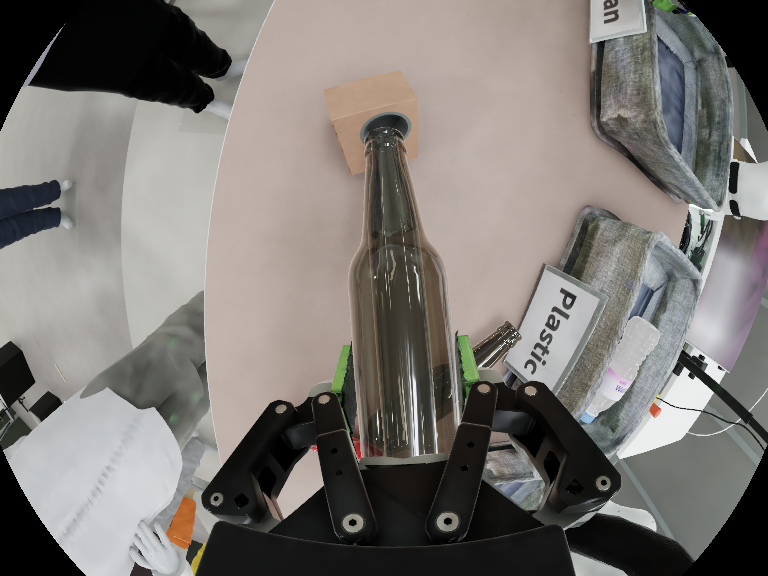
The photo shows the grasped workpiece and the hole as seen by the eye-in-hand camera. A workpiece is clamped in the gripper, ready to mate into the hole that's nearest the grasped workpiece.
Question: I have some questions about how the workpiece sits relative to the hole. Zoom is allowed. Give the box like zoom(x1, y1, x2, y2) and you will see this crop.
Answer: zoom(320, 60, 510, 250)
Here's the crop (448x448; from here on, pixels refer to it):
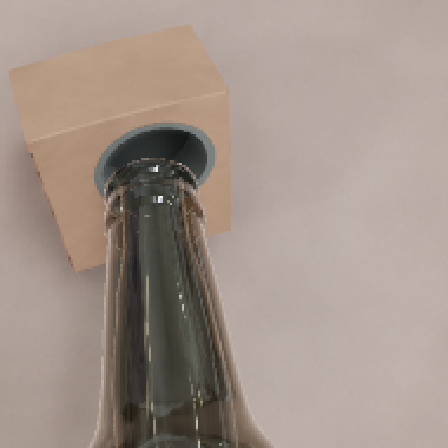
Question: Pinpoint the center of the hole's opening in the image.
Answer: (155, 168)
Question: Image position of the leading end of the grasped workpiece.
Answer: (150, 185)
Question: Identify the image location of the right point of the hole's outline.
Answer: (206, 150)
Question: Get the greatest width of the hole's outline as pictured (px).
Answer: 108 px
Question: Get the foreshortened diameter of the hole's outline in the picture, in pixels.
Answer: 72 px
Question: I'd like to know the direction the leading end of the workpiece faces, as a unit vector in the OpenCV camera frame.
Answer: [-0.08, -0.98, 0.18]
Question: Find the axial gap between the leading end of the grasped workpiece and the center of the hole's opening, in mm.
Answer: 4.4 mm
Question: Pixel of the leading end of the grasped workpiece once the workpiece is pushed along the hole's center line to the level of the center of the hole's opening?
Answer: (146, 175)
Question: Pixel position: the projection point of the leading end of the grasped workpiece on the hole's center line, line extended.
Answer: (159, 178)
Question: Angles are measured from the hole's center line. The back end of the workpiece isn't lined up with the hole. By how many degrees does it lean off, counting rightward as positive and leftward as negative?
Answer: -11°
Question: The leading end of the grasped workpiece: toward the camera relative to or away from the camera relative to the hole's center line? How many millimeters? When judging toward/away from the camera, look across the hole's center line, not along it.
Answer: away, 1.5 mm
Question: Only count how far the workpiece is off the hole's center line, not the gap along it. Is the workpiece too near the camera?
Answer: No
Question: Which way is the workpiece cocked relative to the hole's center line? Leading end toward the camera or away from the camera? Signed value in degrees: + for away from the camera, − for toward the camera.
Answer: -2
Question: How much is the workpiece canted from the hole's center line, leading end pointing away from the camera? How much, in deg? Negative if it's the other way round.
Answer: -2
